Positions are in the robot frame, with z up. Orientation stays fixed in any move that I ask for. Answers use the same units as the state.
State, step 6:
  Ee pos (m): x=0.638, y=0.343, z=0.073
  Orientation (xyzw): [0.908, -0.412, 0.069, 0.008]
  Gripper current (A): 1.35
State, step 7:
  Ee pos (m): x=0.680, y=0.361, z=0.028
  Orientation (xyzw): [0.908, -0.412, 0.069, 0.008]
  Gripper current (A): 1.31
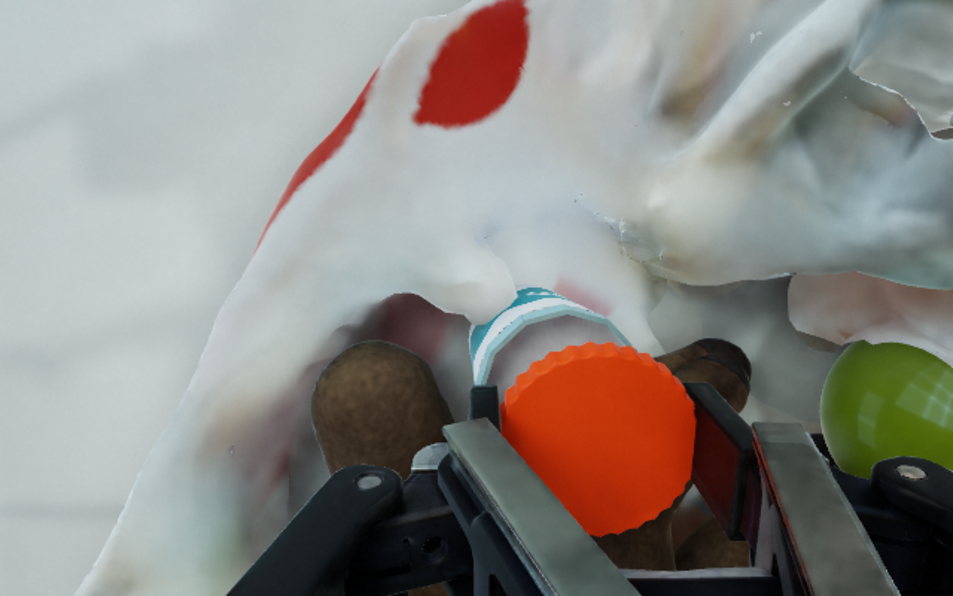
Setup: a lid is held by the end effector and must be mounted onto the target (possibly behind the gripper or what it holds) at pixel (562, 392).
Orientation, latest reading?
[0.908, -0.412, 0.069, 0.008]
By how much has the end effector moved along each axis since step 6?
x=0.042, y=0.018, z=-0.045
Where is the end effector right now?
x=0.680, y=0.361, z=0.028
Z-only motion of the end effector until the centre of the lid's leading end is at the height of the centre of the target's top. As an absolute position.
x=0.680, y=0.361, z=0.019
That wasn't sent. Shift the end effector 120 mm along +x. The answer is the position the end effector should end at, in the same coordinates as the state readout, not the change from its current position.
x=0.800, y=0.361, z=0.028
